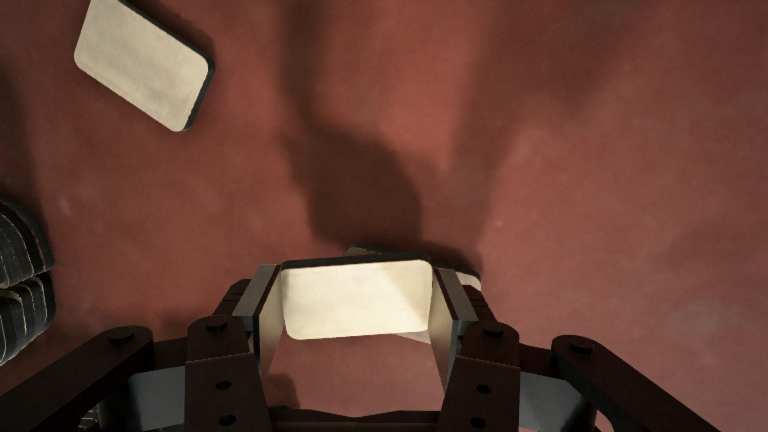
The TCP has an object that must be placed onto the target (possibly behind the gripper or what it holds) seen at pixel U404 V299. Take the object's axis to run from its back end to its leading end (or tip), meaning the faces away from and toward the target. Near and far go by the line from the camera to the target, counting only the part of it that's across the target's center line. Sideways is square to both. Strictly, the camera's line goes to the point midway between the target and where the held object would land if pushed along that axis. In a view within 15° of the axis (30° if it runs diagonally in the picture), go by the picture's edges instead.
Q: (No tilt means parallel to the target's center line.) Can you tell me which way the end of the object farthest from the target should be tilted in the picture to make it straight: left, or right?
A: Left
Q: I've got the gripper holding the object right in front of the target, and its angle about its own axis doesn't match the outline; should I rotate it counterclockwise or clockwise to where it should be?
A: Rotate it 12° clockwise.
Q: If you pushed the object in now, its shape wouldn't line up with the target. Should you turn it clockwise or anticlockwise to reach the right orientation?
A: Turn it clockwise.
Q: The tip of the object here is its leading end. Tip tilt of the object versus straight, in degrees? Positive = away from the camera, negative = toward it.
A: -6°
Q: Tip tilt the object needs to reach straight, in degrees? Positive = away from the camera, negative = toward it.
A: +6°
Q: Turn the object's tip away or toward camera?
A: away
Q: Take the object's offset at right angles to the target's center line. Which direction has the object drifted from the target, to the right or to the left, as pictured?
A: It has drifted to the left.
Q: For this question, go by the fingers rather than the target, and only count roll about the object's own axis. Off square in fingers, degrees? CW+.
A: -7°
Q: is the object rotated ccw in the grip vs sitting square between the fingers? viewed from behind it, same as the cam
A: yes
